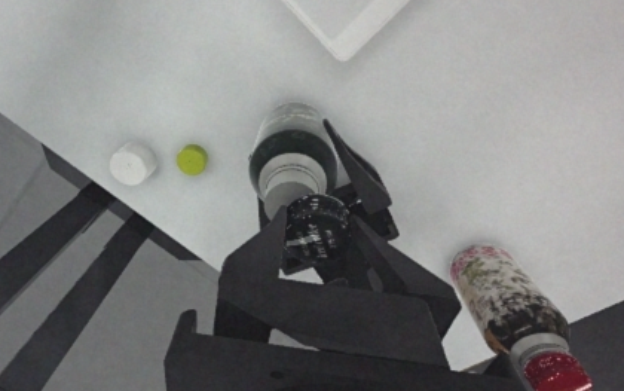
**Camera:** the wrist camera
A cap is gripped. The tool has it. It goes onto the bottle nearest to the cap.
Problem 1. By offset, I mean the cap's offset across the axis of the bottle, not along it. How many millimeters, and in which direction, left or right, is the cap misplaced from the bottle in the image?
14.2 mm, right
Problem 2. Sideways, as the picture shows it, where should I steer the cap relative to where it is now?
Further left
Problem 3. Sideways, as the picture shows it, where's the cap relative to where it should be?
Too far right
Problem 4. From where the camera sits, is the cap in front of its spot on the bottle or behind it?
behind
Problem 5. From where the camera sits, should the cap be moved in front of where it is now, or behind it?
in front
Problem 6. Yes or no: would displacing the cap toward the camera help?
Yes
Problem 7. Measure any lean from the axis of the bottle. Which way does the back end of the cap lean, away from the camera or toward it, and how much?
Away from the camera, 10 degrees.
